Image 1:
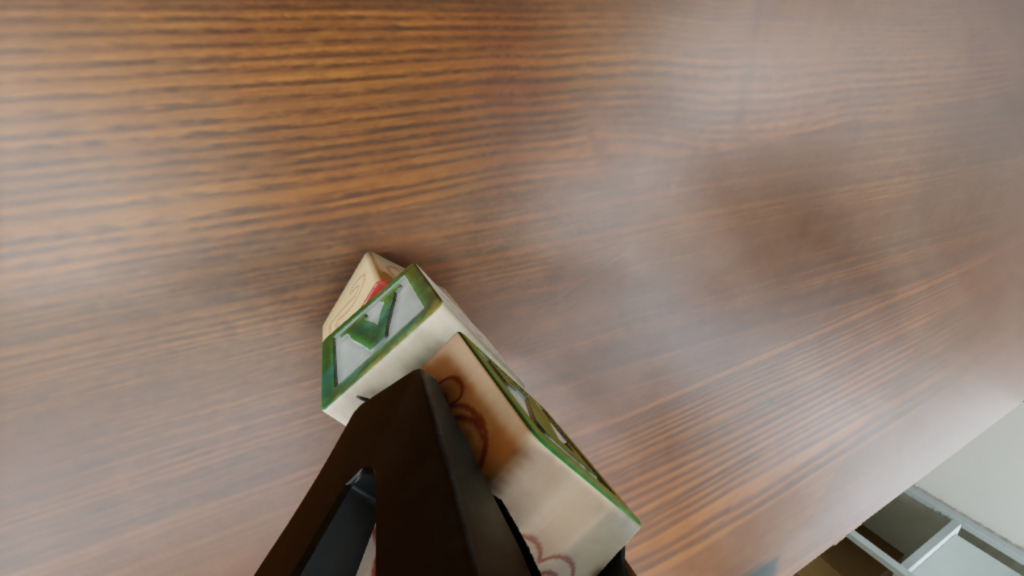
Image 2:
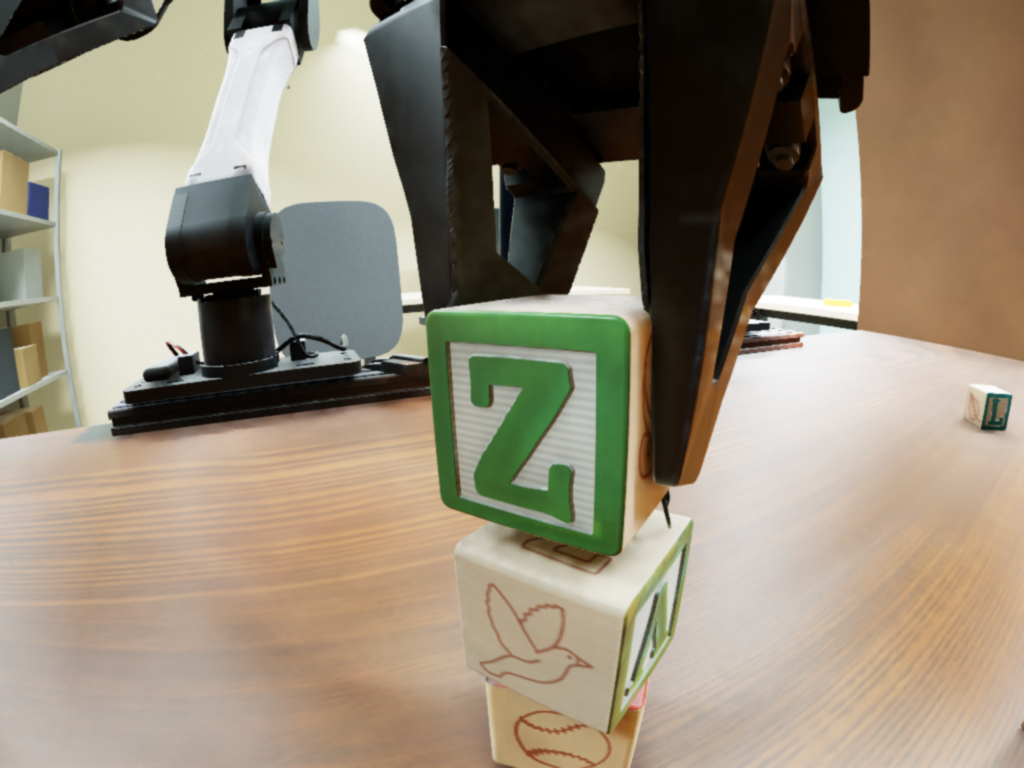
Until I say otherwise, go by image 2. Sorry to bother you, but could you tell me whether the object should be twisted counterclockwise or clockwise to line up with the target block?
Clockwise
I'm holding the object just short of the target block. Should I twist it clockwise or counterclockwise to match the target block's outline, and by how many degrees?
Clockwise, 2 degrees.
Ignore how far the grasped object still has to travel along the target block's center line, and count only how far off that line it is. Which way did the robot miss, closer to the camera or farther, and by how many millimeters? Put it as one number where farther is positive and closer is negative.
+1.7 mm
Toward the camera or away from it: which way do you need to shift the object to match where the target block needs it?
Toward
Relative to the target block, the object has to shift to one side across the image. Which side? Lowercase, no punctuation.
right
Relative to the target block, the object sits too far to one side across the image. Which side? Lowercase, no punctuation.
left
